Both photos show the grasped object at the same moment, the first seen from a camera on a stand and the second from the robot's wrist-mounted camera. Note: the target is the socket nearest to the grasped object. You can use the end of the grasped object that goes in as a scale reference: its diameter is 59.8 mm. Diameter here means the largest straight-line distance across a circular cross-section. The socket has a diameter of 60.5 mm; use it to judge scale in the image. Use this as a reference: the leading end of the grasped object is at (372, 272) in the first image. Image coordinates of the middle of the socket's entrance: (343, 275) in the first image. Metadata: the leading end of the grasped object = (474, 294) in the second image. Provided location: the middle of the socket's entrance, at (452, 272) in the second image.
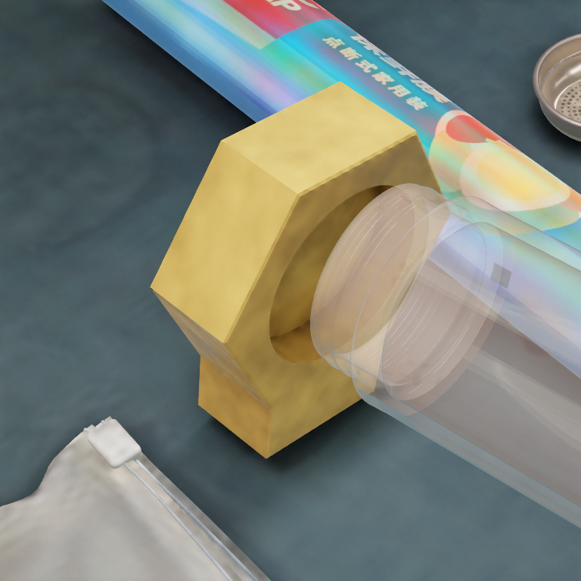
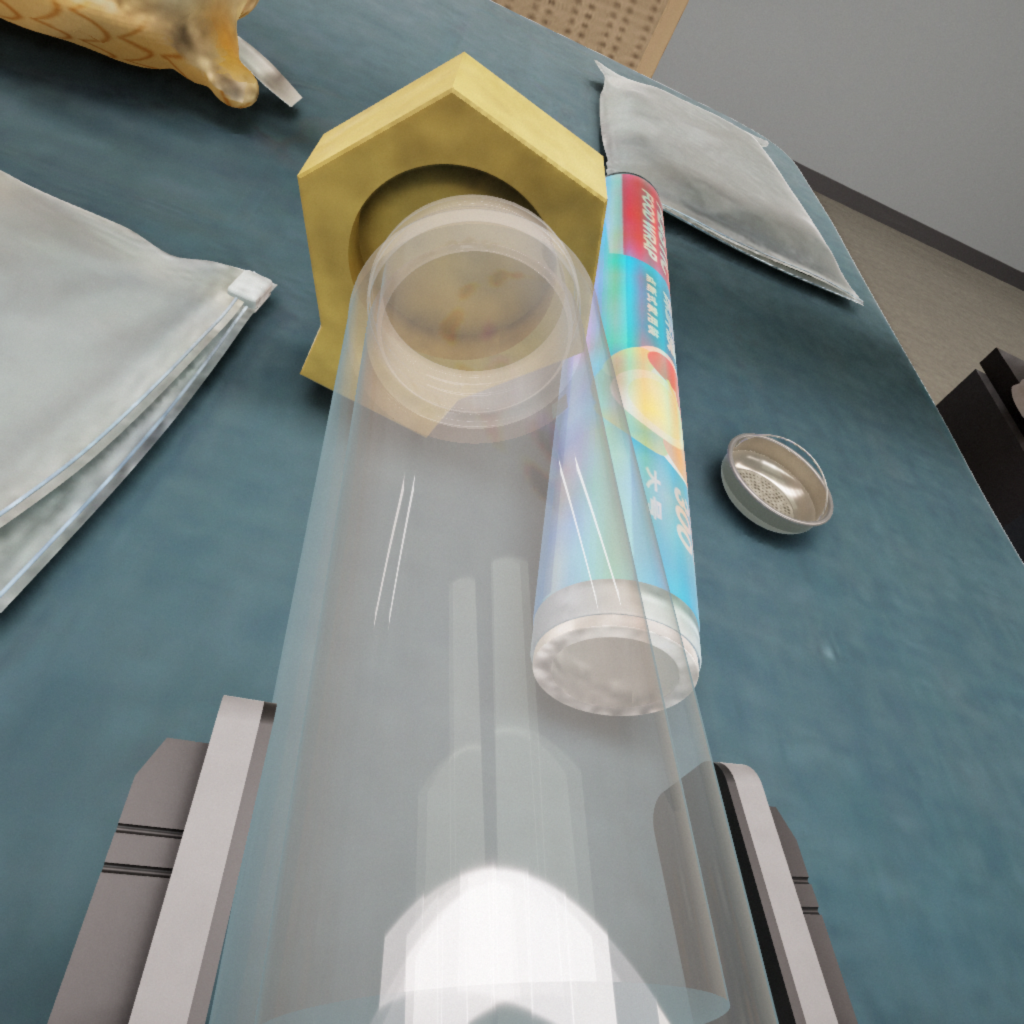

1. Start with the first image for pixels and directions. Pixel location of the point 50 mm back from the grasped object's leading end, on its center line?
(510, 348)
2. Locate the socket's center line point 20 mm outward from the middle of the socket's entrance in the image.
(393, 310)
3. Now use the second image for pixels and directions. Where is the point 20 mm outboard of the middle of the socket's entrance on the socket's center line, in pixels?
(444, 309)
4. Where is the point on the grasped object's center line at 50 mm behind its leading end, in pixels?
(477, 401)
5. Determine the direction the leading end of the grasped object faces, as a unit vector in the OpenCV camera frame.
[-0.05, -0.73, 0.68]
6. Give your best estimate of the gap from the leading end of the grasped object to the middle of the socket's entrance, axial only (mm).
4.2 mm
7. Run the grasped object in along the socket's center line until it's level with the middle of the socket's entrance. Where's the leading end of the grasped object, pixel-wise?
(475, 286)
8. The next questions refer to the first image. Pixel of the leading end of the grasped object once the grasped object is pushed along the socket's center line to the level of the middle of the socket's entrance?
(362, 265)
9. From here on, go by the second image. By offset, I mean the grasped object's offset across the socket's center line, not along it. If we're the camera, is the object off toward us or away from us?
away from us
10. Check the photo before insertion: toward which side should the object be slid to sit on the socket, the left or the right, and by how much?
The left, 7.3 mm
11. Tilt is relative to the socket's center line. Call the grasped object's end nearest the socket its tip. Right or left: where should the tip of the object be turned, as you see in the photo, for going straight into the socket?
right
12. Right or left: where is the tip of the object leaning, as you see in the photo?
left
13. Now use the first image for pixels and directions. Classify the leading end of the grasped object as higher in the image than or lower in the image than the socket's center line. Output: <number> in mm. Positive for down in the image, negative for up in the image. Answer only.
-5.6
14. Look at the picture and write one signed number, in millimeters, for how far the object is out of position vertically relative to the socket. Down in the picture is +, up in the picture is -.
-5.6 mm
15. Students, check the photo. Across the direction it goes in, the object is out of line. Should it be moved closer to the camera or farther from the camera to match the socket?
Closer
